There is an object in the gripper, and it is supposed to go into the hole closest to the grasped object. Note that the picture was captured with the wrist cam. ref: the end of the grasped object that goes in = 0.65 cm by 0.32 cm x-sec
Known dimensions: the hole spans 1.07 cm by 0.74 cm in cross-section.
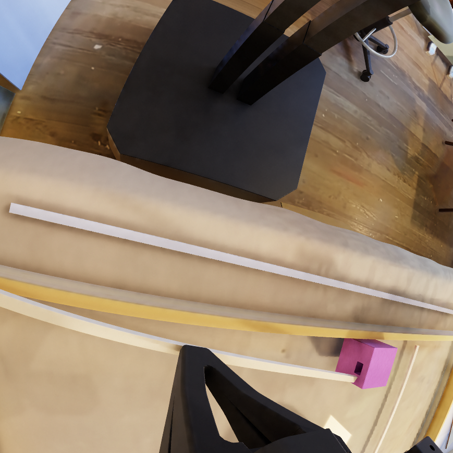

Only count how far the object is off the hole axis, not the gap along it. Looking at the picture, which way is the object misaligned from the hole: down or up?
Down
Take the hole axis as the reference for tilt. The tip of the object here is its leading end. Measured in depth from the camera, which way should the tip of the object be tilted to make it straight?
Toward the camera
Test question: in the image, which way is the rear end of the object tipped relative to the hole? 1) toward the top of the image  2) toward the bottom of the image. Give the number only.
1
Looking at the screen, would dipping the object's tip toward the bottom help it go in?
No
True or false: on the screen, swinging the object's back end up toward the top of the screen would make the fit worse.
True
